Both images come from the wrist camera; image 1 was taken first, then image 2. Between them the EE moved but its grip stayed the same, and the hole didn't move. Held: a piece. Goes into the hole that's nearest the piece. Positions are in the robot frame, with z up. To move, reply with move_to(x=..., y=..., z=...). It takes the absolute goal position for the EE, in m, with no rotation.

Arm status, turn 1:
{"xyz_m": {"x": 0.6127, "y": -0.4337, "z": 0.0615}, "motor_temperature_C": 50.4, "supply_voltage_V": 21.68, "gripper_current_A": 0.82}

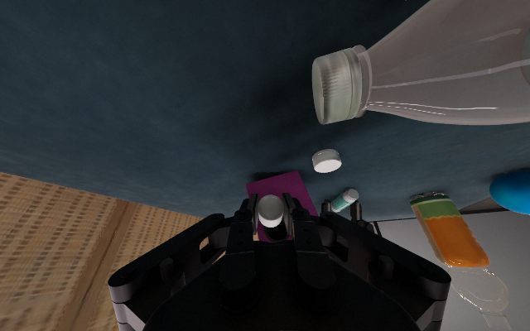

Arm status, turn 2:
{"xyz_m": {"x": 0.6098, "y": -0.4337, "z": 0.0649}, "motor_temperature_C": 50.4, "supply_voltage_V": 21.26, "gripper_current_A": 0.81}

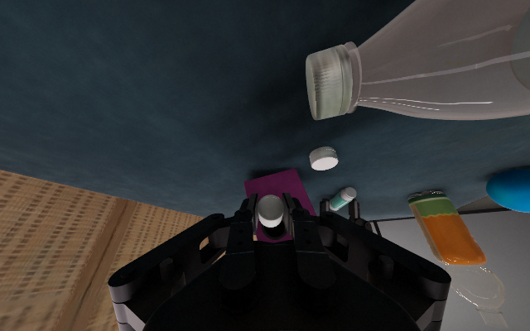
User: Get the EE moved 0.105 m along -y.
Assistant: move_to(x=0.6098, y=-0.5387, z=0.0649)
